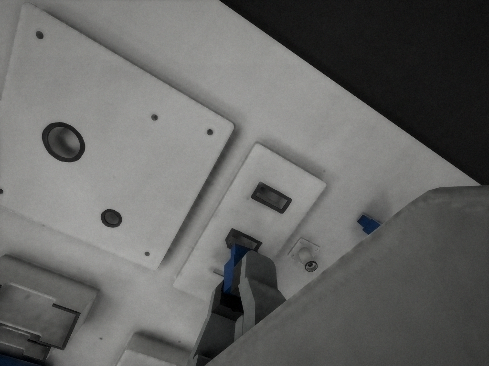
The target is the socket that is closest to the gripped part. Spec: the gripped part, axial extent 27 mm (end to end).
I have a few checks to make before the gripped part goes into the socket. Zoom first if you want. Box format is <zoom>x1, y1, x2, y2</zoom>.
<zoom>180, 190, 280, 290</zoom>
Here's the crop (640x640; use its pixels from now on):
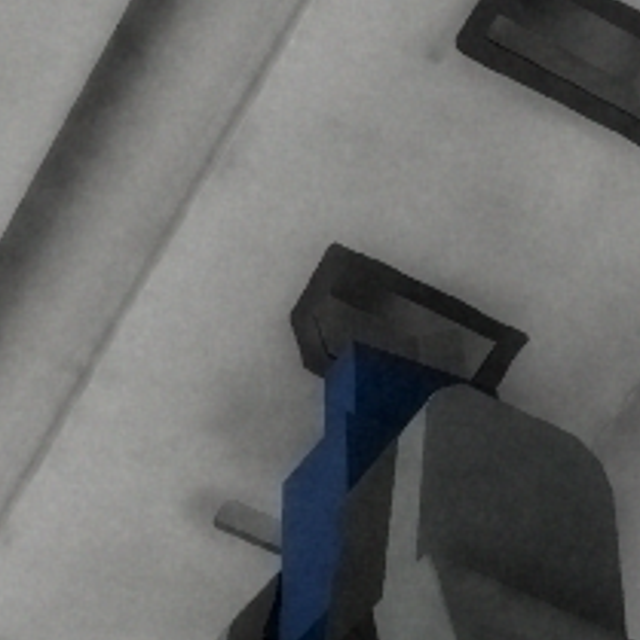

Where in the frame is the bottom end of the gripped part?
[406, 387]

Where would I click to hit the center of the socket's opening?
[398, 342]

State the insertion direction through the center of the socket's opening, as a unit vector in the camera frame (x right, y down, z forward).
[-0.03, -0.30, 0.95]

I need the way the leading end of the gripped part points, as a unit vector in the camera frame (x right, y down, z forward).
[-0.06, -0.55, 0.83]

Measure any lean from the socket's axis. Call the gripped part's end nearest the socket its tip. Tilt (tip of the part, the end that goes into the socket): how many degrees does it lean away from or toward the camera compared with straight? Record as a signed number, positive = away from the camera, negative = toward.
-16°

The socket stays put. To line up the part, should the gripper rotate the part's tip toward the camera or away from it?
Rotate the tip 16° away from the camera.

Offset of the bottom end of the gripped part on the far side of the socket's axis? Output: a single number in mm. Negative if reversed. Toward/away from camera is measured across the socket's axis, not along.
+2.7

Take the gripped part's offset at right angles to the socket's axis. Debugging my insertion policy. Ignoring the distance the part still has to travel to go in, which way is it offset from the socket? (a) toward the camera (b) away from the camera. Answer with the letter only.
b

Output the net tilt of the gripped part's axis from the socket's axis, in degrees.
16°
